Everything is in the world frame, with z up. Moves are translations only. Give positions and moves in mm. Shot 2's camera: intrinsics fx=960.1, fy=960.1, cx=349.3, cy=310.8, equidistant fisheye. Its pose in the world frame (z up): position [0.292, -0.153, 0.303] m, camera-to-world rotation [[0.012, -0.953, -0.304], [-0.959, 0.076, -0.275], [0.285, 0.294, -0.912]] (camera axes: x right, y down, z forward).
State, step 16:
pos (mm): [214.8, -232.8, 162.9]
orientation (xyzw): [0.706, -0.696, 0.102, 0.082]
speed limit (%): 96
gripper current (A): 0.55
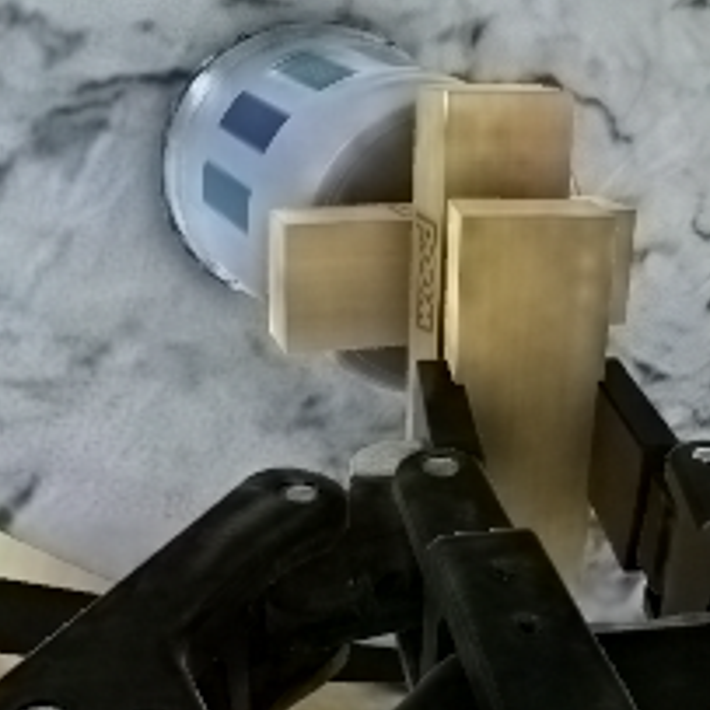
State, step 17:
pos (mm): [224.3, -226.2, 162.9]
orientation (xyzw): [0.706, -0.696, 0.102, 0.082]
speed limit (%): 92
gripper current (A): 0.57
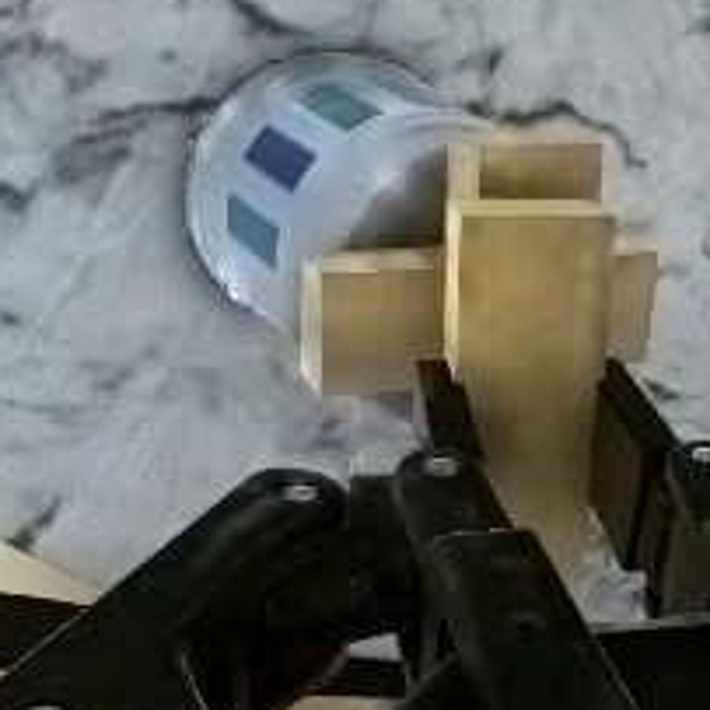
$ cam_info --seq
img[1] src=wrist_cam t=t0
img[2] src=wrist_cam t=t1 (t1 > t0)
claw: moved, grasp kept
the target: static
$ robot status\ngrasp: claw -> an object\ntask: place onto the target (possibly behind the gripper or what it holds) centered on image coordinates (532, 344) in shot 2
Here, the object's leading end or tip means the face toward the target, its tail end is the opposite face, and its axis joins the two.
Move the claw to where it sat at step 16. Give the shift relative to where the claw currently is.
[-9.5, -6.6, 0.0]
